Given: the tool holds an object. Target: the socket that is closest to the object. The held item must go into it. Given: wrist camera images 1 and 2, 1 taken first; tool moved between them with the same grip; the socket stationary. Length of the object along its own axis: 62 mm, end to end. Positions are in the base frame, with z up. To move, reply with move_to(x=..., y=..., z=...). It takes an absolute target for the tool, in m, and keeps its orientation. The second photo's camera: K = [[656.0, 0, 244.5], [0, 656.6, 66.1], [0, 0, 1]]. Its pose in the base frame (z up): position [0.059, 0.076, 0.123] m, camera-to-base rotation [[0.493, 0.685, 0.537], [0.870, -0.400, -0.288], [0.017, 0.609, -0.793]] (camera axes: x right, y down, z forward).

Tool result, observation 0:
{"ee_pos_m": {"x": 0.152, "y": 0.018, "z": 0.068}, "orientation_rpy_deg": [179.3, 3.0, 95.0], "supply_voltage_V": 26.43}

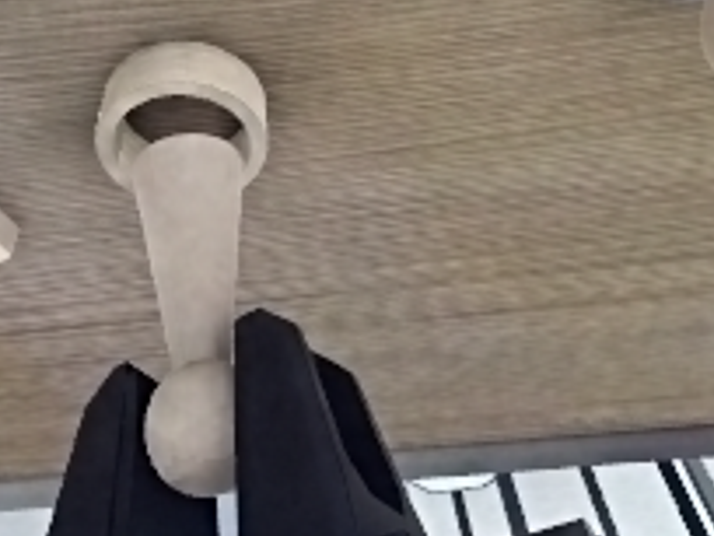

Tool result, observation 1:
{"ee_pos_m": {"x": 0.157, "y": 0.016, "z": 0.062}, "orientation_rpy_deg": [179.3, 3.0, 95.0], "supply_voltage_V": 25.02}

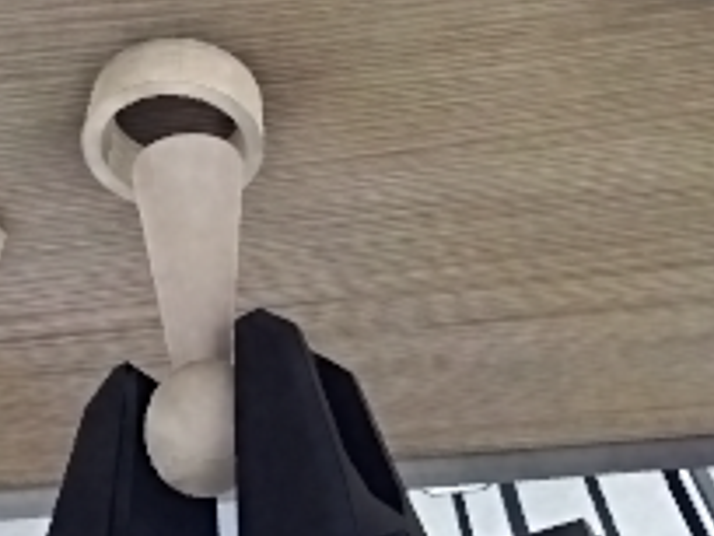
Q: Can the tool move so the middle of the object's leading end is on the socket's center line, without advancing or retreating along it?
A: move_to(x=0.155, y=0.013, z=0.062)
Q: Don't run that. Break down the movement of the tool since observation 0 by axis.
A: {"x": 0.005, "y": -0.002, "z": -0.006}
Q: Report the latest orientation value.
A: [179.3, 3.0, 95.0]
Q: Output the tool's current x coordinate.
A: 0.157 m
